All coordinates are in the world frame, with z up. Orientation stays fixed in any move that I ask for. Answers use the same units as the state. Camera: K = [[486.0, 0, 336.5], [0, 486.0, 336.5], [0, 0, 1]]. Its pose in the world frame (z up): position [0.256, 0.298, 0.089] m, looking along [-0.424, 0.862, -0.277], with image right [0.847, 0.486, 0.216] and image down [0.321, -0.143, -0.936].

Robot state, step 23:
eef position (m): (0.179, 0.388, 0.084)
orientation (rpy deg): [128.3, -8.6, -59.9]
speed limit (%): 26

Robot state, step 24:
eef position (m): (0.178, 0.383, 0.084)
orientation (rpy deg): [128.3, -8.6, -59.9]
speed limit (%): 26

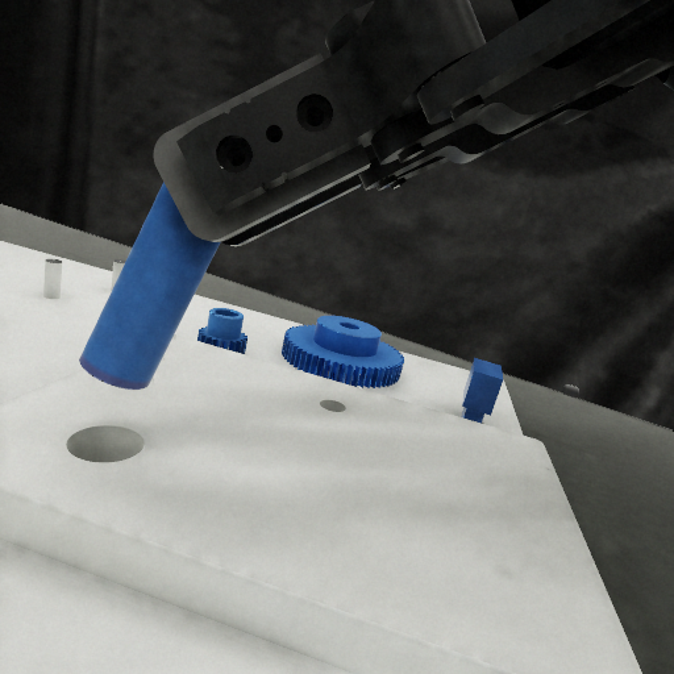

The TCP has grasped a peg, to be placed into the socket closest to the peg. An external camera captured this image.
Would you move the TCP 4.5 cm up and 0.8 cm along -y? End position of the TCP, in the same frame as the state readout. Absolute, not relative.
(0.178, 0.375, 0.129)
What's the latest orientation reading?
[128.3, -8.6, -59.9]
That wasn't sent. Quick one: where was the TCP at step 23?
(0.179, 0.388, 0.084)
